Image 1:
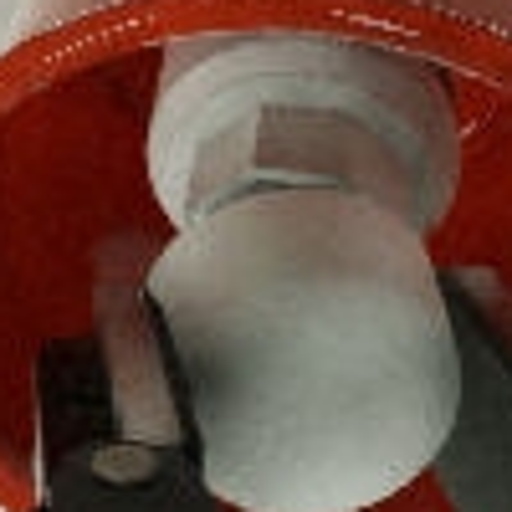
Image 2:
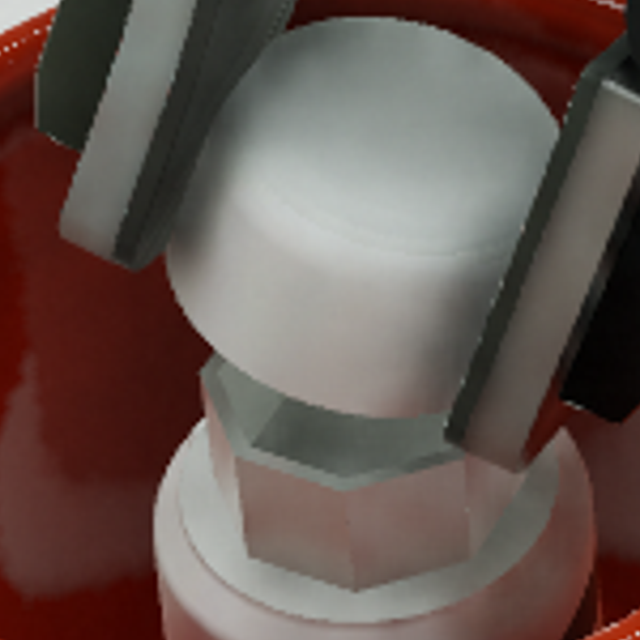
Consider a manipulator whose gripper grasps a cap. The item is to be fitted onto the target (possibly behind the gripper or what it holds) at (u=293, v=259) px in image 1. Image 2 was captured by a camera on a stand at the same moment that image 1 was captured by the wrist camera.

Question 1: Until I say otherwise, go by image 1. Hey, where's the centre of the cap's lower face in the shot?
(286, 315)

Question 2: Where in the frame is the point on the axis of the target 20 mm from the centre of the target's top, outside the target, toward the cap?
(281, 389)

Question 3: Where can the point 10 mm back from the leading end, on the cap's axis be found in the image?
(305, 376)

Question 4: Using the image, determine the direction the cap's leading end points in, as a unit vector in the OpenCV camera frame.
[-0.06, -0.46, 0.88]

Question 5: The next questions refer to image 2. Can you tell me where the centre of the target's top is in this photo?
(360, 375)

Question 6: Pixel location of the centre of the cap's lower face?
(358, 270)

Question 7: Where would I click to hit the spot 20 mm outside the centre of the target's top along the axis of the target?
(342, 202)

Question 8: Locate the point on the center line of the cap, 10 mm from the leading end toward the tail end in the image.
(383, 185)

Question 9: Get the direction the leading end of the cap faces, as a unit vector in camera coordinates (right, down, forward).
[-0.24, 0.70, 0.68]

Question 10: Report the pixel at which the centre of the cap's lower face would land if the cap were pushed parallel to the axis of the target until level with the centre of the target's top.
(368, 362)

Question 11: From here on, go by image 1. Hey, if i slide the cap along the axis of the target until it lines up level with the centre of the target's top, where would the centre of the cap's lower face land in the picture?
(293, 248)

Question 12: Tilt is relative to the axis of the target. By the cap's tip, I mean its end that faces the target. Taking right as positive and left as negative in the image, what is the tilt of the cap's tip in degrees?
-14°

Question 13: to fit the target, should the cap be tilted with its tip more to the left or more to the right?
right

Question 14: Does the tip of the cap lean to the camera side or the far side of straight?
It leans to the far side, by 7°.

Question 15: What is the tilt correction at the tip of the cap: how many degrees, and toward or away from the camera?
7° toward the camera

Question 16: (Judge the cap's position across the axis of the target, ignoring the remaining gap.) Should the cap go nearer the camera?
No
